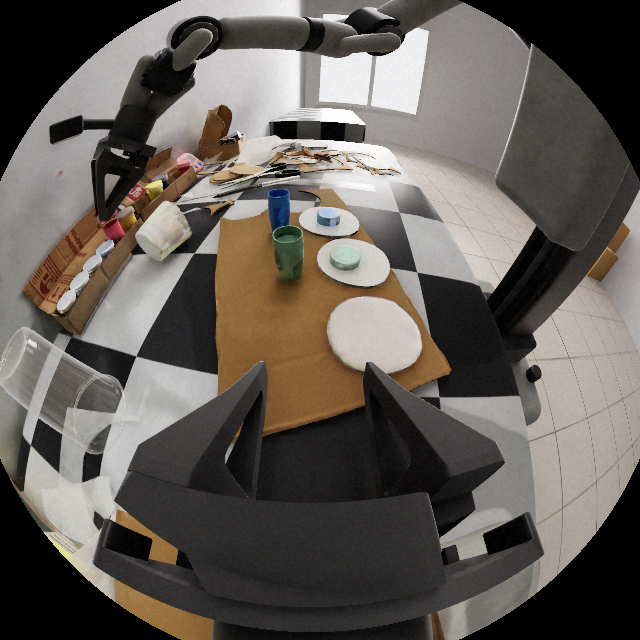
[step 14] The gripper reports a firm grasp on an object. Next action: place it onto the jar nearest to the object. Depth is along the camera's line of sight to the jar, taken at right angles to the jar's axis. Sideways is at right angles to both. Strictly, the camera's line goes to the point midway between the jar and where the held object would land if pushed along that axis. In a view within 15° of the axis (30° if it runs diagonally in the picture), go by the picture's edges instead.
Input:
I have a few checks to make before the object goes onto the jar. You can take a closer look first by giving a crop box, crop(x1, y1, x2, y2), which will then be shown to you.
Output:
crop(70, 180, 170, 280)
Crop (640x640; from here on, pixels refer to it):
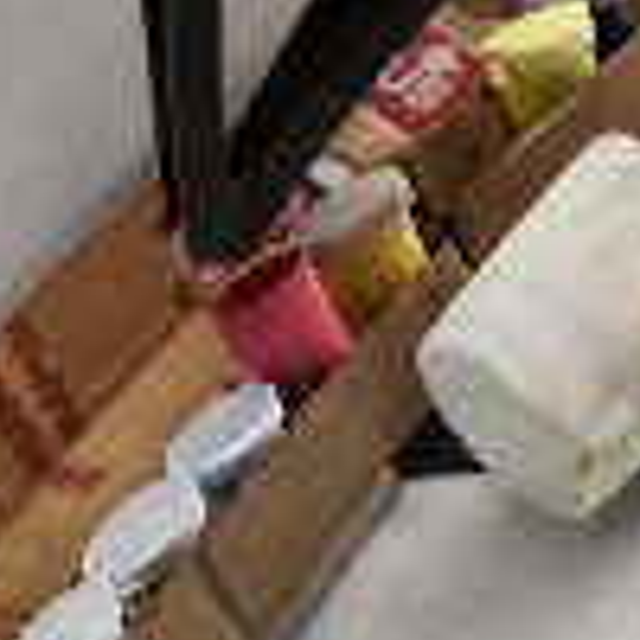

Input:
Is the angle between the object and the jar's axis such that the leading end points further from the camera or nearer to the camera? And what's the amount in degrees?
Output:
Further, 1 deg
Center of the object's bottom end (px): [243, 239]
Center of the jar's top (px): [254, 283]
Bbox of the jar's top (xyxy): [207, 248, 303, 320]
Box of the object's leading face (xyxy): [185, 197, 303, 284]
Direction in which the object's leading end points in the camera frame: [-0.05, 0.57, 0.82]
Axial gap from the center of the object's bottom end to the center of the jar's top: 9.0 mm
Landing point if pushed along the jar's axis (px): [259, 274]
